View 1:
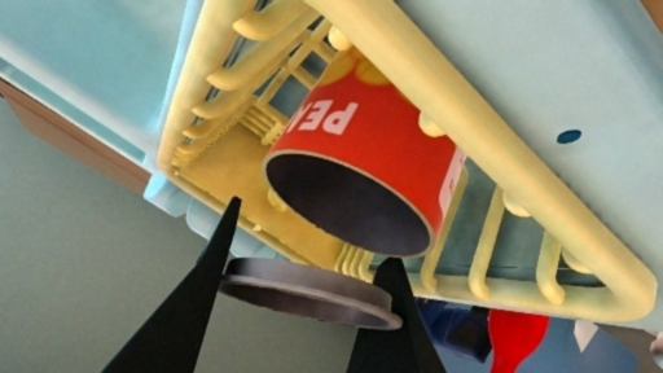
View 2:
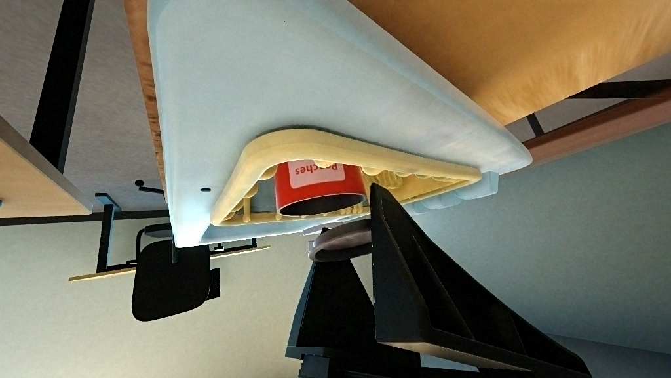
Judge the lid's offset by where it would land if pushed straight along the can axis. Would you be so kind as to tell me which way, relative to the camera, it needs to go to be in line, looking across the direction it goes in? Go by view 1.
Toward the camera
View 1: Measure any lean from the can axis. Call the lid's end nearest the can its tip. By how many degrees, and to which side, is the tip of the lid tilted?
15.0° to the left
